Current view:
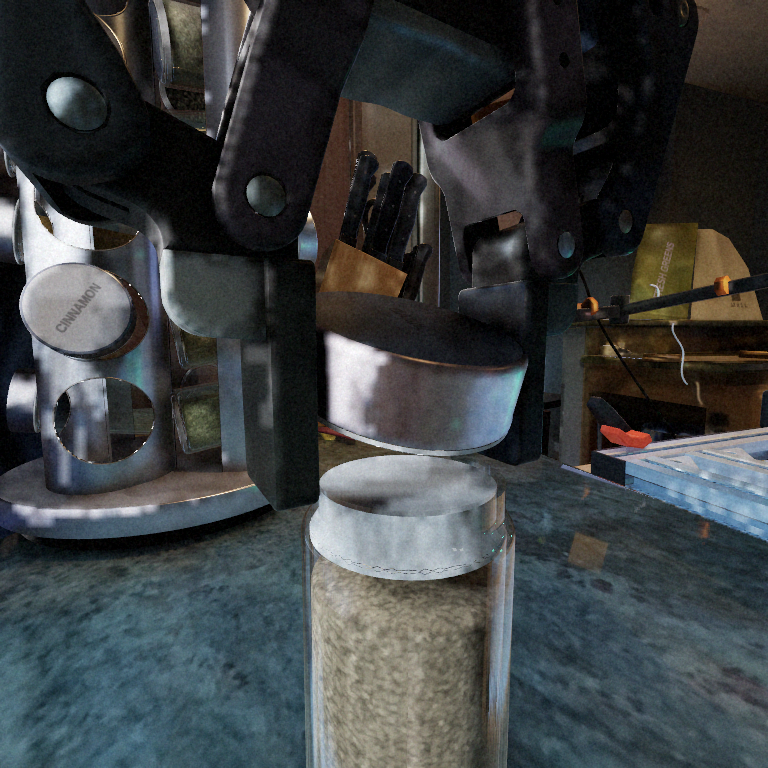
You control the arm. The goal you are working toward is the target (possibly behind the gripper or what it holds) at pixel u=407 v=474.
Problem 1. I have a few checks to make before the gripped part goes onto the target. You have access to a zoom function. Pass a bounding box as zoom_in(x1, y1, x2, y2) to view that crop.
zoom_in(220, 240, 580, 600)
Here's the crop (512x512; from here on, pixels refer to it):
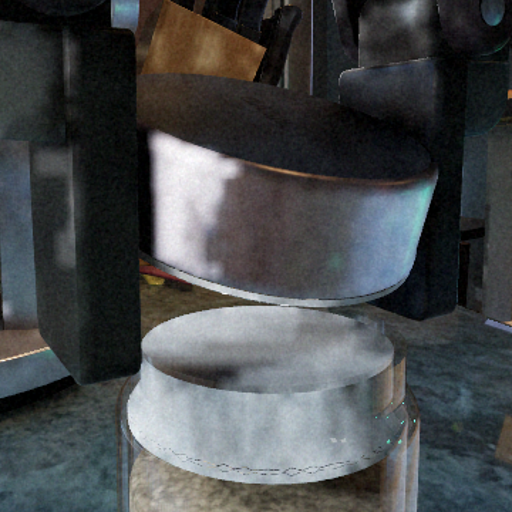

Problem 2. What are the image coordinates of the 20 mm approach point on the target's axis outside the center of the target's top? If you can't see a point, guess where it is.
(265, 198)

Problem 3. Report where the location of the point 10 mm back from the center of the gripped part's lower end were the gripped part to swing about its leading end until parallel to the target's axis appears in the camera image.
(251, 145)

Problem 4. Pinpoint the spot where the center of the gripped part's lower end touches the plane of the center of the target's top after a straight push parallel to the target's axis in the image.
(252, 338)

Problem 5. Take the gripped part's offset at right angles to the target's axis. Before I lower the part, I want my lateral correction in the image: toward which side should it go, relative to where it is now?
The right.

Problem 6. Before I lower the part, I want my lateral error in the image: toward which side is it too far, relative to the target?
The left.

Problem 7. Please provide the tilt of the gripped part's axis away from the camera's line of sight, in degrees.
67°

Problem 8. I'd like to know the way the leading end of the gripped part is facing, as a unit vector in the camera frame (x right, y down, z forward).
[-0.20, 0.90, 0.38]

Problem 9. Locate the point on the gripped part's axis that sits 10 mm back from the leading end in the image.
(267, 150)

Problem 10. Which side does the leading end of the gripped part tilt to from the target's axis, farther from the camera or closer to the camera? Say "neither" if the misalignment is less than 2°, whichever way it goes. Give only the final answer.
Farther

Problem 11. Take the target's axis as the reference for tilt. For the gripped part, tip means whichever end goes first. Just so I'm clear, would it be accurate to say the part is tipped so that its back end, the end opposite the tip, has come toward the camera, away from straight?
Yes

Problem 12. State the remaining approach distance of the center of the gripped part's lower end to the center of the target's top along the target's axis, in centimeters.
1.75 cm

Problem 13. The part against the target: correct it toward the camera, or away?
away

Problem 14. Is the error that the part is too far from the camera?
No

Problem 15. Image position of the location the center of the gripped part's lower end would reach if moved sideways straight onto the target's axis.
(265, 215)

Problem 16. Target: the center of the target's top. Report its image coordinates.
(266, 333)

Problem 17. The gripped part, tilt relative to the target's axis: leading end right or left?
Left

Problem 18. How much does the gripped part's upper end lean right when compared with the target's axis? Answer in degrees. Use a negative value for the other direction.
+13

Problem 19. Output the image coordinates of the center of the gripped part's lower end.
(252, 217)

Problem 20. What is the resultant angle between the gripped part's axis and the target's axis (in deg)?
20°
